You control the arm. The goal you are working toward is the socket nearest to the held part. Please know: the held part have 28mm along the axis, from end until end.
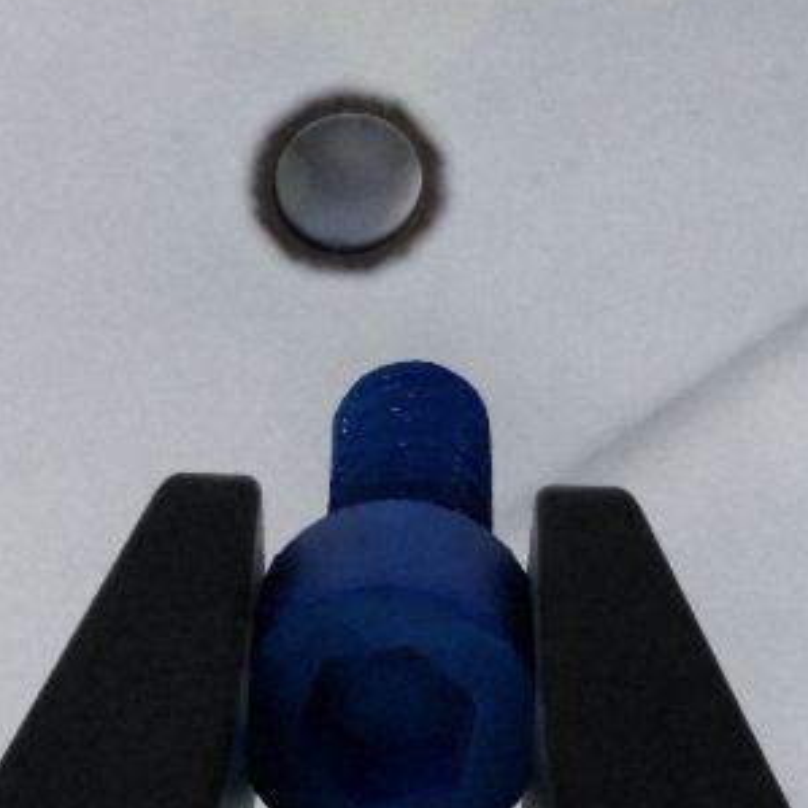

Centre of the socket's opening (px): (347, 185)
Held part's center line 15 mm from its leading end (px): (402, 571)
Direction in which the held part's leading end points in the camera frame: [0.03, -0.29, 0.96]
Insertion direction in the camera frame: [0.04, -0.37, 0.93]
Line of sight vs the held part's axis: 25 deg

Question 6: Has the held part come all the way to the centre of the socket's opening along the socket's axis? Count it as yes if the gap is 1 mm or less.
No
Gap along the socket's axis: 33 mm
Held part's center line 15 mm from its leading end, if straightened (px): (399, 599)
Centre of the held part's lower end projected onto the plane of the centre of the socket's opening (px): (432, 153)

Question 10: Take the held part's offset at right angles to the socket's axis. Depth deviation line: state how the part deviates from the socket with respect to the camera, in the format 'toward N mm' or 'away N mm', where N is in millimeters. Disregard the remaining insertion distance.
toward 3 mm

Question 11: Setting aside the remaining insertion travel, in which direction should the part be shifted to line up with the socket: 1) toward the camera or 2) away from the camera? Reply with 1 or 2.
2

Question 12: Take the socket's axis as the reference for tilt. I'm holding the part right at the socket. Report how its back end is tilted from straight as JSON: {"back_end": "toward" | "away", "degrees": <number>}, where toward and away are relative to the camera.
{"back_end": "toward", "degrees": 5}
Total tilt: 5 deg
